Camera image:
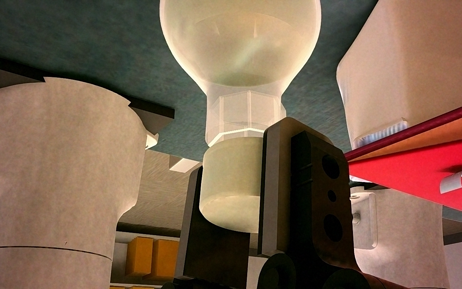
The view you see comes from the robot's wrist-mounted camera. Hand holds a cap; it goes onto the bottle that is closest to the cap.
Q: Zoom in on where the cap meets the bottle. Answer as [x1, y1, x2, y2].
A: [160, 60, 330, 230]
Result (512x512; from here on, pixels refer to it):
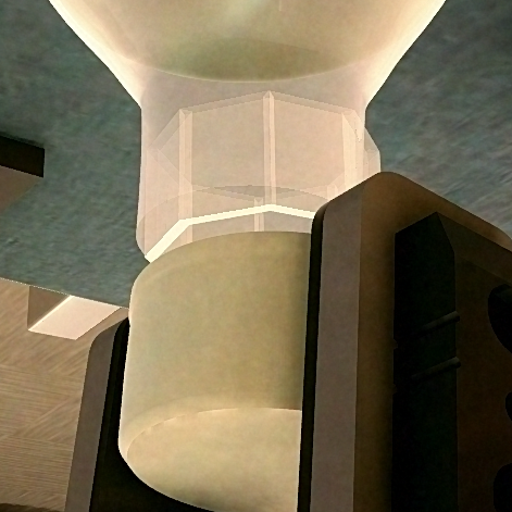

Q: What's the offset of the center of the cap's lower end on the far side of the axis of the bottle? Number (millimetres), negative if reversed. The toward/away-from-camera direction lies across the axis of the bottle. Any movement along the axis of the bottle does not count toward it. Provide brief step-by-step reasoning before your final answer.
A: Leading end at (285, 312), bottle at (265, 257)
Gap along the axis ≈ 9.2 mm
Pushed straight on, it lands at (283, 231)
Its miss has a component of 26.4 px nearer to the camera
Scale that way ≈ 3.87 px/mm
Offset = 26.4 / 3.87 = 6.8 mm
Answer: -6.8

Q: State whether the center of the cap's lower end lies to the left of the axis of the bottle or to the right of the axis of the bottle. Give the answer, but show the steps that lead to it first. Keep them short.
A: Leading end at (285, 312), bottle at (265, 257)
Gap along the axis ≈ 9.2 mm
Pushed straight on, it lands at (283, 231)
Its miss has a component of 18.8 px to the right
Scale that way ≈ 9.36 px/mm
Offset = 18.8 / 9.36 = 2.0 mm
Answer: Right

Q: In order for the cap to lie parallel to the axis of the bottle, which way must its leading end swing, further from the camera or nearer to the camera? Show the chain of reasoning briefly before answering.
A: Leading end at (285, 312)
10 mm back along its center line: (280, 402)
If it were straight, that would be at (287, 406)
The difference has a component of 3.5 px nearer to the camera
At about 3.1 px/mm, that's 3.5 / 3.1 = 1.1 mm
Its rear end leans asin(1.1 / 10) = 6° that way, so its leading end points further from the camera
Answer: Nearer

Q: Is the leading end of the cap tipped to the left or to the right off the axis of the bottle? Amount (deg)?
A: Right, 4°

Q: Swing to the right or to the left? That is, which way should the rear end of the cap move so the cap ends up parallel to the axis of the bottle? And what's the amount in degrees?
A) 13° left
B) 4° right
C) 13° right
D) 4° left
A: B

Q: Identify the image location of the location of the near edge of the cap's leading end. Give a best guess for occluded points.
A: (286, 231)

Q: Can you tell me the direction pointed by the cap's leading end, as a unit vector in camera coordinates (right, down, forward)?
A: [0.08, -0.86, 0.50]
